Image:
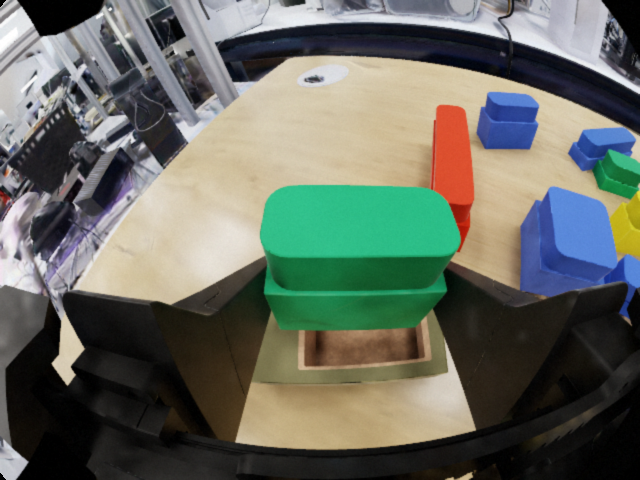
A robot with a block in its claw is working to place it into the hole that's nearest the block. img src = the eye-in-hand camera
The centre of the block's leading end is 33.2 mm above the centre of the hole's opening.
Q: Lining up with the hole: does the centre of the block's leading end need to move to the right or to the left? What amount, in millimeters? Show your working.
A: Lower end at [348, 299], hole at [362, 333]
Gap along the axis ≈ 33.2 mm
Pushed straight in, it lands at [355, 317]
Its miss has a component of 5.5 px to the left
Scale that way ≈ 1.73 px/mm
Offset = 5.5 / 1.73 = 3.2 mm
Answer: Right, 3.2 mm

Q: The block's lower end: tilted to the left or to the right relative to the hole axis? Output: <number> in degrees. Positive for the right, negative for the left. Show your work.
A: Lower end at [348, 299]
50 mm back along its center line: [360, 233]
If it were straight, that would be at [326, 246]
The difference has a component of 34.0 px to the right
At about 3.16 px/mm, that's 34.0 / 3.16 = 10.8 mm
Its upper end leans asin(10.8 / 50) = 12° that way, so its lower end points to the left
Answer: -12

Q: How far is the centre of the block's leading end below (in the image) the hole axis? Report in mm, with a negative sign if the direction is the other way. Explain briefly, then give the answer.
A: Lower end at [348, 299], hole at [362, 333]
Gap along the axis ≈ 33.2 mm
Pushed straight in, it lands at [355, 317]
Its miss has a component of 16.2 px toward the top of the picture
Scale that way ≈ 1.66 px/mm
Offset = 16.2 / 1.66 = 9.8 mm
Answer: -9.8

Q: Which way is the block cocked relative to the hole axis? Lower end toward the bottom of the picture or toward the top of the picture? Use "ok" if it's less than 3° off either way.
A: Down

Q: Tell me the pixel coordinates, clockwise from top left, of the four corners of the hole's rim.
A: [305, 307], [417, 296], [425, 357], [304, 366]

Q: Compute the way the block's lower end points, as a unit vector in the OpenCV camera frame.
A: [0.01, 0.60, 0.80]
